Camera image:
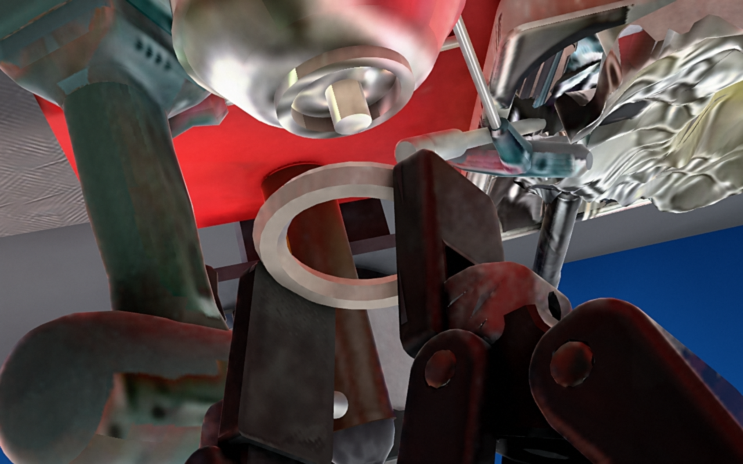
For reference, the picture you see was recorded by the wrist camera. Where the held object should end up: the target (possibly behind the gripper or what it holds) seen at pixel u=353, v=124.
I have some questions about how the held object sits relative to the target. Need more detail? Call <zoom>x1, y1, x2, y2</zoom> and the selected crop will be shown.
<zoom>280, 80, 620, 420</zoom>
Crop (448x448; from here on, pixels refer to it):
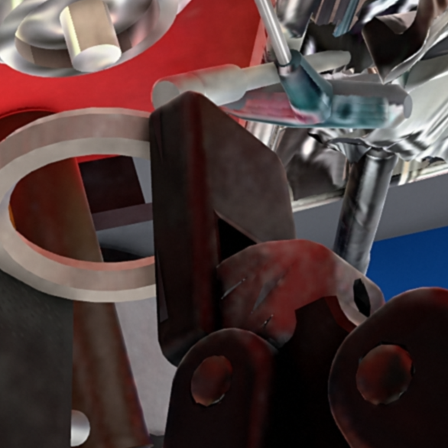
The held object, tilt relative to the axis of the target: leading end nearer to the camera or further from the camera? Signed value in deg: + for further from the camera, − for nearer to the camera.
21
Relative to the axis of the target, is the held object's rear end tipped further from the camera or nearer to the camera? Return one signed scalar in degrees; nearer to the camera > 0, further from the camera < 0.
21
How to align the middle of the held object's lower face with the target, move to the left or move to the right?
right
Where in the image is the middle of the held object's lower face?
(106, 199)
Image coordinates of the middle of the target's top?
(96, 58)
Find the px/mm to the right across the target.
6.3
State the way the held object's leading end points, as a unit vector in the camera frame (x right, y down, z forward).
[0.00, -0.76, 0.64]
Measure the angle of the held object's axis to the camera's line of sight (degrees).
50°
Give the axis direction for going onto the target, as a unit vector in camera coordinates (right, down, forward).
[-0.25, -0.91, 0.34]
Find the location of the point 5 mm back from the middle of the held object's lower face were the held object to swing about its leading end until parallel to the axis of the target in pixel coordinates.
(114, 230)
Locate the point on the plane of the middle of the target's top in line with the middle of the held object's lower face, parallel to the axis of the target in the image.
(69, 64)
